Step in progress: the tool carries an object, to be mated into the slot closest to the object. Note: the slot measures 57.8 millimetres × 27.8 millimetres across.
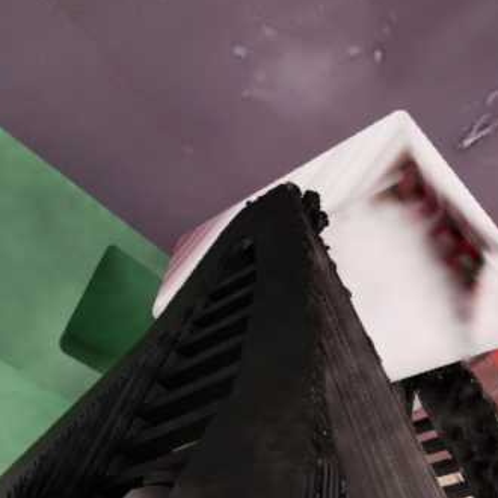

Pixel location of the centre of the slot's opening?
(185, 353)
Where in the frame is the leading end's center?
(241, 327)
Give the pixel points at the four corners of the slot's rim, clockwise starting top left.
(110, 241), (270, 357), (257, 462), (55, 347)
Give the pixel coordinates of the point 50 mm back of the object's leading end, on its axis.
(402, 256)
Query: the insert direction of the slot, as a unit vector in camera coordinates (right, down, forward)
[-0.80, 0.47, 0.37]
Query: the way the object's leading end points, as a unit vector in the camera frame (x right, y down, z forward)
[-0.79, 0.45, 0.41]
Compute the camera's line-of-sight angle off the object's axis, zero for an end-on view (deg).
49.1°
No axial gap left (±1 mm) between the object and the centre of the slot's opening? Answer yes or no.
no
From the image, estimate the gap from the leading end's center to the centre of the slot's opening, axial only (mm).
5.3 mm
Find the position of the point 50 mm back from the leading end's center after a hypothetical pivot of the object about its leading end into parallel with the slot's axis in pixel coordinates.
(404, 251)
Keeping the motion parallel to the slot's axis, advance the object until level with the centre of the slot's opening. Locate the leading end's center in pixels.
(226, 334)
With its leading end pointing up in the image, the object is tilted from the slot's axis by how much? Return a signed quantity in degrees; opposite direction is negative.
1.0
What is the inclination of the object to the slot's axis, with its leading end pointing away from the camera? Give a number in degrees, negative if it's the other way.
2.7
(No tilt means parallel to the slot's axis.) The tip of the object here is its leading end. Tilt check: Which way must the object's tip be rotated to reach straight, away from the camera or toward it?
The tip must be rotated 2.7° toward the camera.
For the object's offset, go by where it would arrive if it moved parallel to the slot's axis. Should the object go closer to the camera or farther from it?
Closer
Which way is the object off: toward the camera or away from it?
Away from the camera, 16.2 mm.
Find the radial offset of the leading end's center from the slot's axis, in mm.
16.2 mm
